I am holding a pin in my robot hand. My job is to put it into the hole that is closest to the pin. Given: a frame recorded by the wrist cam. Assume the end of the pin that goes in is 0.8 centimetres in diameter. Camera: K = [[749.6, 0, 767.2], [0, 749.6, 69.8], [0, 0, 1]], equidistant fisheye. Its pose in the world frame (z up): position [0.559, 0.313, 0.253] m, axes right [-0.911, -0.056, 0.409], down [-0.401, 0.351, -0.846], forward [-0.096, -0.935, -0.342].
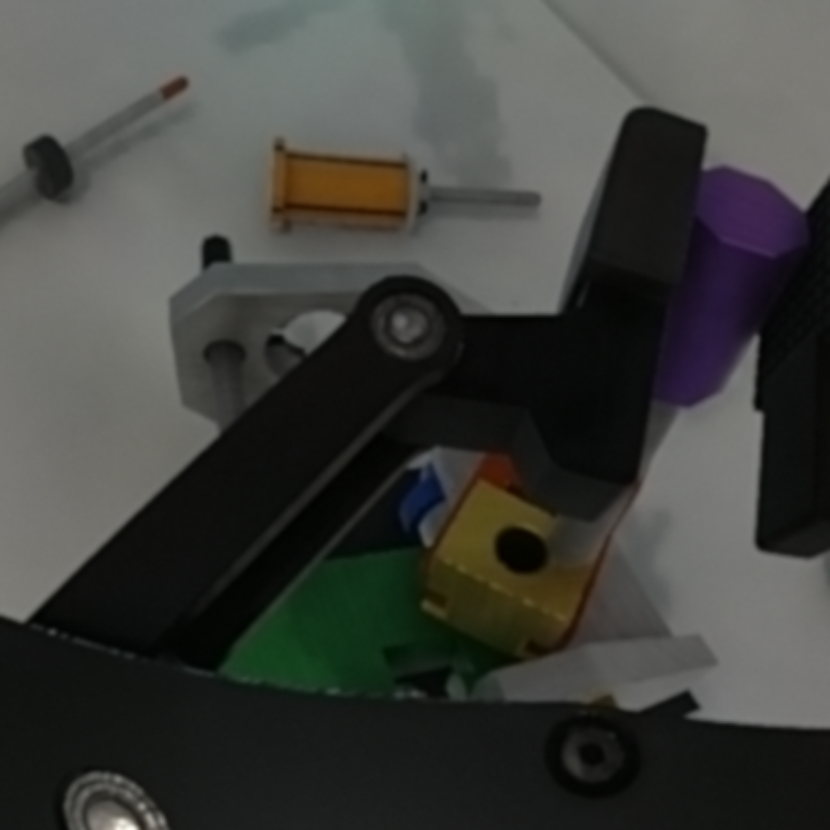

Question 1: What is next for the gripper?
Move the pin 6.8 mm to the left. Then guide it straight in.
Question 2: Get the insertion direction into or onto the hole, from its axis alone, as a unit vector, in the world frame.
[0.00, 0.00, -1.00]
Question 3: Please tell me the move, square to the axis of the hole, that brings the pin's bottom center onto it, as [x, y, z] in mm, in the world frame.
[6.8, -0.3, 0.0]
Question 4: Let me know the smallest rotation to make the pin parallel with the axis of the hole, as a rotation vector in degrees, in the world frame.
[1, -1, 0]
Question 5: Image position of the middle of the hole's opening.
(521, 549)
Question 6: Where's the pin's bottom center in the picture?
(566, 553)
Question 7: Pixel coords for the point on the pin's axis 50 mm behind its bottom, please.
(662, 373)
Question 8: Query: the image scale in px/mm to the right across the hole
6.1
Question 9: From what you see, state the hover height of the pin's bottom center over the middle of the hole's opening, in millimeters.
4.8 mm
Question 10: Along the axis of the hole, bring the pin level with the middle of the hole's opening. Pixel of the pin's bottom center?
(560, 565)
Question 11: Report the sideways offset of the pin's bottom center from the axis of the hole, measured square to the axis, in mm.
6.8 mm
